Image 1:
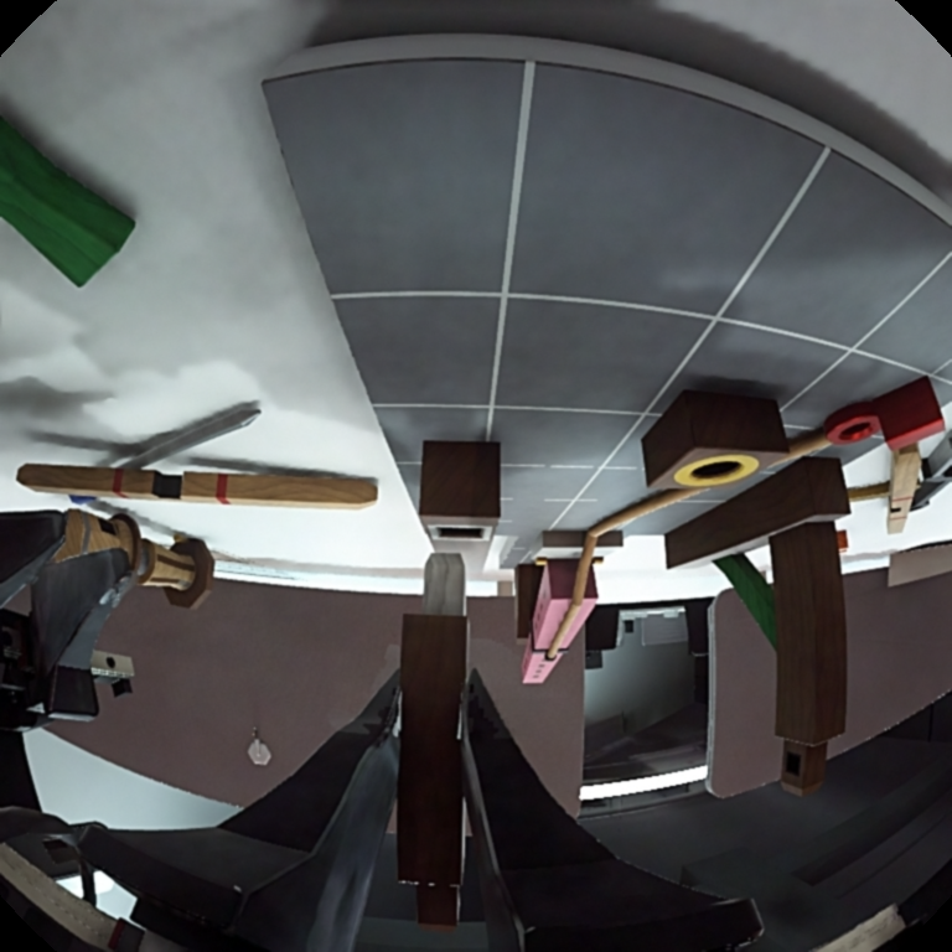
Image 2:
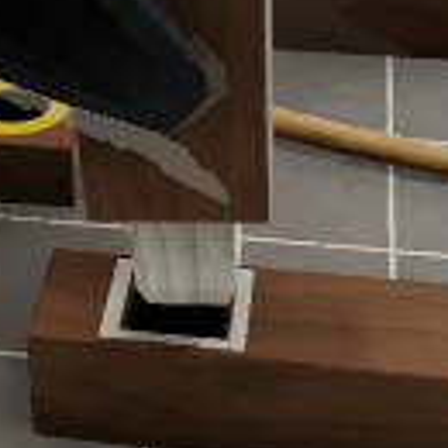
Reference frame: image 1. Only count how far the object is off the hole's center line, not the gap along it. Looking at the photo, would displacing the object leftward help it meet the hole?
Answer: No
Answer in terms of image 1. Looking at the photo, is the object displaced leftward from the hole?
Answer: Yes
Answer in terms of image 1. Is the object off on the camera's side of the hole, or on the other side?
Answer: the other side
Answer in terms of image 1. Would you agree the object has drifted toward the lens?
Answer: No
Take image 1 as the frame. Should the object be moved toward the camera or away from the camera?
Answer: toward the camera
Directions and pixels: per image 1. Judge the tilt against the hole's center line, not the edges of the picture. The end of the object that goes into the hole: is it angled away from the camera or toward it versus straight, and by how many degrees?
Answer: Away from the camera, 4.4°
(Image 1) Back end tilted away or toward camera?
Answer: toward
